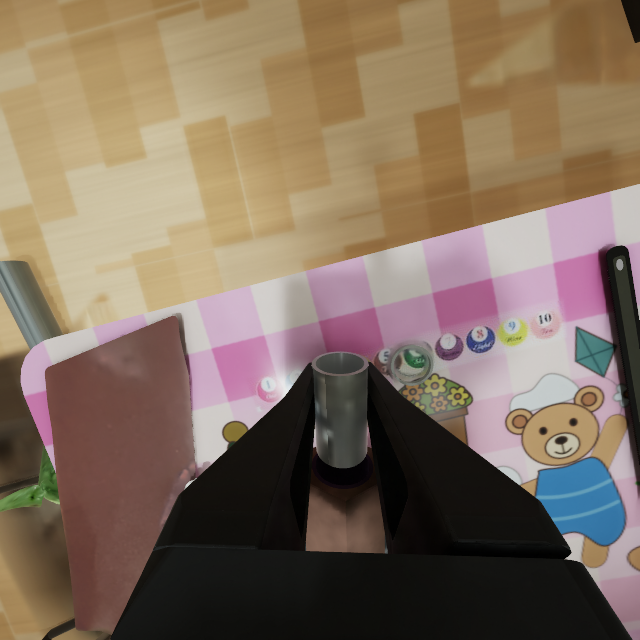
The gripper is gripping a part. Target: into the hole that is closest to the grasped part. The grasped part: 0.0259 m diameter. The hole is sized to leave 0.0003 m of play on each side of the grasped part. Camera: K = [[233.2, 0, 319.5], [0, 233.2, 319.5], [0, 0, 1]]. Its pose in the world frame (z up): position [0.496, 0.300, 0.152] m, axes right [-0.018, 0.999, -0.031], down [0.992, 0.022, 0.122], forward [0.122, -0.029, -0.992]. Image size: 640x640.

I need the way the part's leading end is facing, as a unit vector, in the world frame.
[0.99, 0.05, -0.14]

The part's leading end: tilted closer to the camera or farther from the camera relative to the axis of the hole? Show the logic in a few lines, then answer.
If it were straight, the part would be seen about 55° from end-on
It's seen about 47° from end-on
Its back end leans 55 - 47 = 8° closer to the camera, so its leading end points farther from the camera
Answer: farther

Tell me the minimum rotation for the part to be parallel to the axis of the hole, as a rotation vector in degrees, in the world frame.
[0, -8, 0]

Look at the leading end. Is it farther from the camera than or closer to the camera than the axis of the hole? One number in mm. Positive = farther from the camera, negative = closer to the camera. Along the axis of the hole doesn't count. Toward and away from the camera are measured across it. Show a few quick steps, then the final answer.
Leading end at [341, 446], hole at [342, 463]
Gap along the axis ≈ 6.9 mm
Pushed straight in, it lands at [341, 458]
Its miss has a component of 4.9 px farther from the camera
Scale that way ≈ 1.41 px/mm
Offset = 4.9 / 1.41 = 3.5 mm
Answer: 3.5

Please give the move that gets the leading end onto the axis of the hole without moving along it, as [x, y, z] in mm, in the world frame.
[0.0, 0.0, 3.5]

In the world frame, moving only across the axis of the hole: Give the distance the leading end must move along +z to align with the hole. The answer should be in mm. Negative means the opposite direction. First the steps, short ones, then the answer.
Move right ≈ 0.1 mm, along [-0.05, 1.00, 0.05]
Move farther from the camera ≈ -3.5 mm, along [0.00, 0.05, -1.00]
z: 0.1 × 0.05 + -3.5 × -1.0 = 3.5 mm
Answer: 3.5
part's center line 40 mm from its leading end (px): [340, 376]
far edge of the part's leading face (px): [341, 428]
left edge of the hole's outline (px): [315, 462]
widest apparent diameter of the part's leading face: 51 px
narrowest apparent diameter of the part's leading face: 40 px
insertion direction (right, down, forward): [0.03, 0.99, 0.12]
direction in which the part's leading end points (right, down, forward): [0.04, 0.97, 0.26]
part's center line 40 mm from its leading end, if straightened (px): [339, 371]
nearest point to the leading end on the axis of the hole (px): [341, 450]
